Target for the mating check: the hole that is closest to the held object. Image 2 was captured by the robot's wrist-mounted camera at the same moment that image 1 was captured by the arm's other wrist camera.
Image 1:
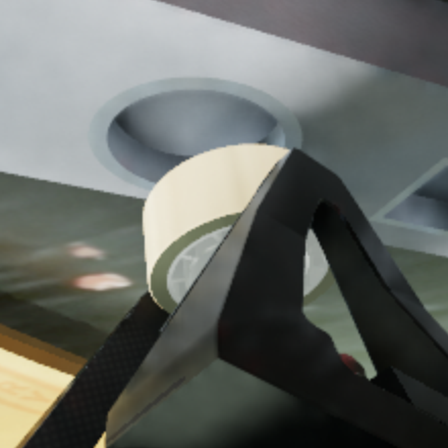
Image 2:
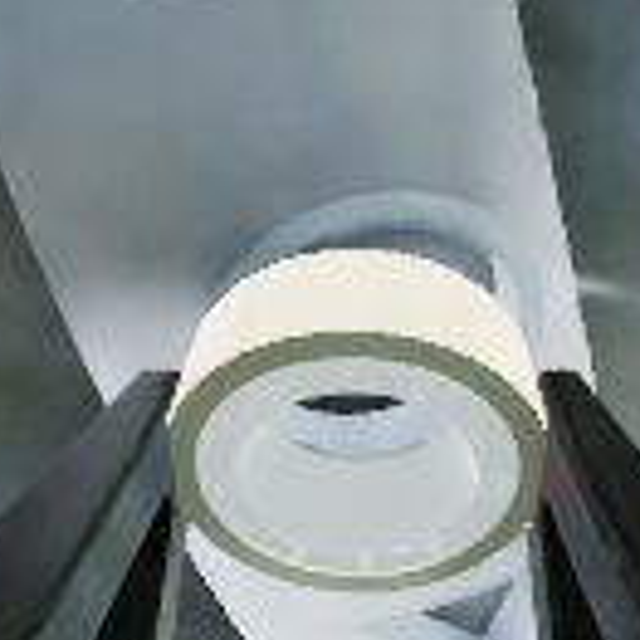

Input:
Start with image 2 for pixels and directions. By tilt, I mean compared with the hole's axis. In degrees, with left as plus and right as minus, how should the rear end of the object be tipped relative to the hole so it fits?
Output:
-13°
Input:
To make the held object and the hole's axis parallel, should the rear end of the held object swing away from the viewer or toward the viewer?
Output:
away
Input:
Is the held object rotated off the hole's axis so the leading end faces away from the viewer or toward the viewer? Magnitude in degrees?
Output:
away, 4°
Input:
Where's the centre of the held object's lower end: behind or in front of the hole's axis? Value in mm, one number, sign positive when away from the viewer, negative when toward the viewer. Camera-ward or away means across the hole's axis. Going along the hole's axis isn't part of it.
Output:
-8.3
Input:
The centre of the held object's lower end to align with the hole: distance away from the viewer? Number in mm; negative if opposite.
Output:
8.3
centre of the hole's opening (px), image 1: (196, 144)
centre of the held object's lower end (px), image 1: (236, 209)
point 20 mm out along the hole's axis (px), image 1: (194, 218)
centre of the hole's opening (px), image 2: (381, 345)
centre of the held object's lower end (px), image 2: (359, 390)
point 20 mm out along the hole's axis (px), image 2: (418, 425)
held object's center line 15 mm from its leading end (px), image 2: (357, 467)
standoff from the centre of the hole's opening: 18.8 mm
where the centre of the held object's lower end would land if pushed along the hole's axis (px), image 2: (331, 315)
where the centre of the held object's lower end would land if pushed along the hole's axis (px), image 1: (235, 140)
